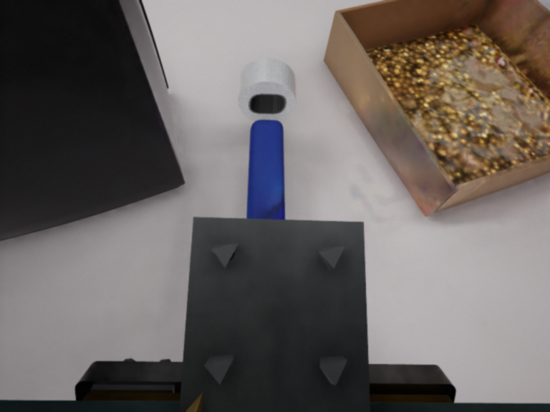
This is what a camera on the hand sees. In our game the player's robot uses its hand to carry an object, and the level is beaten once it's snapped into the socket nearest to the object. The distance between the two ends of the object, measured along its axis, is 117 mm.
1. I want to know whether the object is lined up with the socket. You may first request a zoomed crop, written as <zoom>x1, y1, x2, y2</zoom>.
<zoom>200, 70, 390, 260</zoom>
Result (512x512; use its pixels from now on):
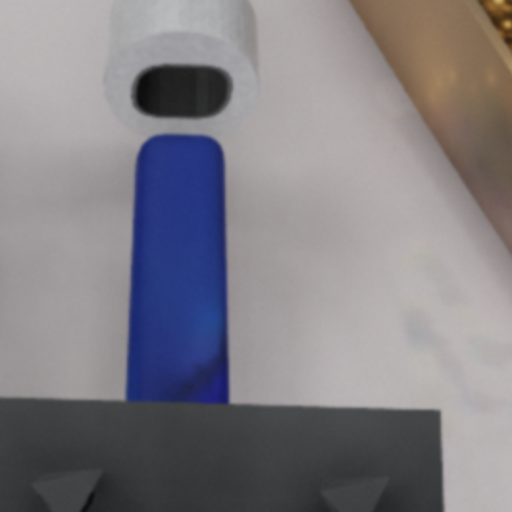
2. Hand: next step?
Shift the object 6.4 mm closer to the camera. Then slide it straight in.
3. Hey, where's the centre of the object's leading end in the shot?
(180, 144)
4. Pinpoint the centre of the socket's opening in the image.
(181, 92)
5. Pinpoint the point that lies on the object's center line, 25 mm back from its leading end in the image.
(178, 239)
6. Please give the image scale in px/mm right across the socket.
4.7
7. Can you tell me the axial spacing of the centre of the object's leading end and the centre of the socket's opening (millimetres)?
8.8
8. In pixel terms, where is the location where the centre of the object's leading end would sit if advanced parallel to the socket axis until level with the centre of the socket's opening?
(180, 113)
